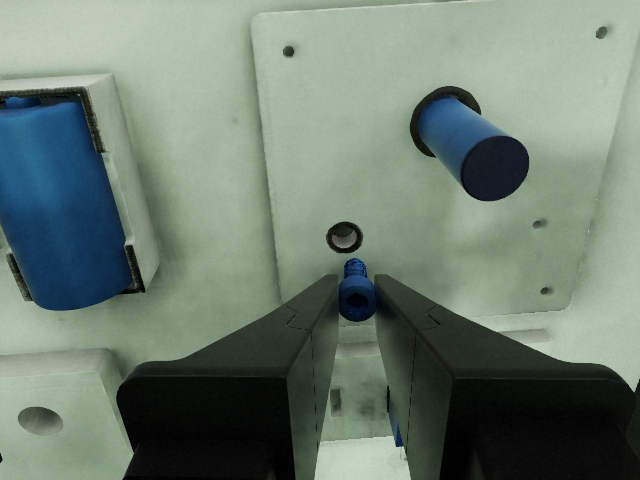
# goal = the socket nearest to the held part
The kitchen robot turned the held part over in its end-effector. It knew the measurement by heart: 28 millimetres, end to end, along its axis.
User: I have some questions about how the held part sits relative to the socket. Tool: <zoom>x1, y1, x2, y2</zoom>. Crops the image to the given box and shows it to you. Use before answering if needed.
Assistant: <zoom>280, 200, 440, 360</zoom>
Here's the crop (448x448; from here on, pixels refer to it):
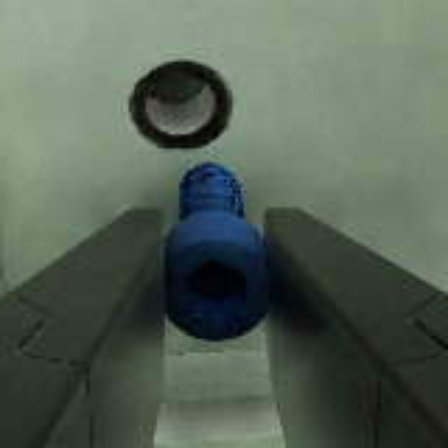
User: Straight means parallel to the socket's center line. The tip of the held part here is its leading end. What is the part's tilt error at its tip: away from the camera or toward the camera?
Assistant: The tip is off by 10° away from the camera.
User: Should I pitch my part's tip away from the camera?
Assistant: No.
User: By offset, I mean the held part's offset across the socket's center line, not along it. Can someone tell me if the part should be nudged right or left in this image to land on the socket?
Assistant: It should be nudged left.
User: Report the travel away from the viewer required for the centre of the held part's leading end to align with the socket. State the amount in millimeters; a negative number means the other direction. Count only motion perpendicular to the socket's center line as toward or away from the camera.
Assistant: -11.9
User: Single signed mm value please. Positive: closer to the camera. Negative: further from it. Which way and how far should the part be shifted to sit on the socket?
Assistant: 11.9
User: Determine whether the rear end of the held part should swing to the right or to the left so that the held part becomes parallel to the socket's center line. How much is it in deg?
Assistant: 3 degrees right
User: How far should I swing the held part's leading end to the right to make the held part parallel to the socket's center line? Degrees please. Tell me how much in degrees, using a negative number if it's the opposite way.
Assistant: -3
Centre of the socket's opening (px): x=180, y=107
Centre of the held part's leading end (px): x=209, y=191
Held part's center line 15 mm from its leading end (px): x=212, y=241
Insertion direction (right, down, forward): [-0.05, -0.48, 0.88]
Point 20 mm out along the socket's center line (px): x=198, y=192
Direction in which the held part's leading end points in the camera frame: [0.05, -0.33, 0.94]
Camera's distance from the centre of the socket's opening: 16.0 cm
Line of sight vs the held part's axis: 23 degrees
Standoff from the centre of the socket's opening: 1.7 mm
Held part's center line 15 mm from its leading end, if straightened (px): x=224, y=259
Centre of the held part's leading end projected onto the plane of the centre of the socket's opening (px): x=208, y=184
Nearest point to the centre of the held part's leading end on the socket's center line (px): x=182, y=113
